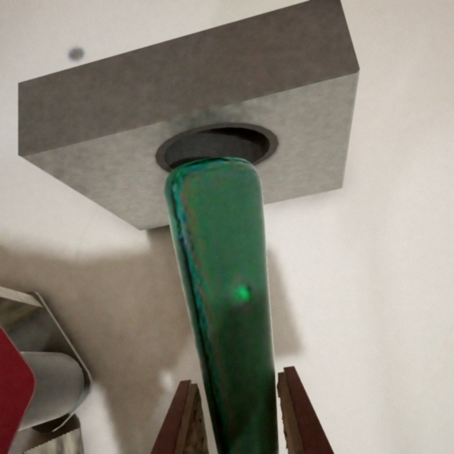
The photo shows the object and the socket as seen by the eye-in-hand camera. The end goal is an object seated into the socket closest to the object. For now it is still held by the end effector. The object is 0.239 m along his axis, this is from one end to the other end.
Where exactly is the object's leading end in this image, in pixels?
(210, 169)

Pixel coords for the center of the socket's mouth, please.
(217, 153)

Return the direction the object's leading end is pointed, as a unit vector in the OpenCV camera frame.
[-0.14, -0.97, 0.20]

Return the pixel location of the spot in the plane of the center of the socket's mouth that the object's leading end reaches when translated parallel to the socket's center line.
(208, 157)

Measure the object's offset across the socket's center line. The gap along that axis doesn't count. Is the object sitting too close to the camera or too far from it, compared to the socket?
Too far

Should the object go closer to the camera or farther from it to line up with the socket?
Closer

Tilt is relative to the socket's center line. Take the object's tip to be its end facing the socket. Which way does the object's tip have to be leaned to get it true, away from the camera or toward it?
Away

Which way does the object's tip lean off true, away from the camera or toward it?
Toward
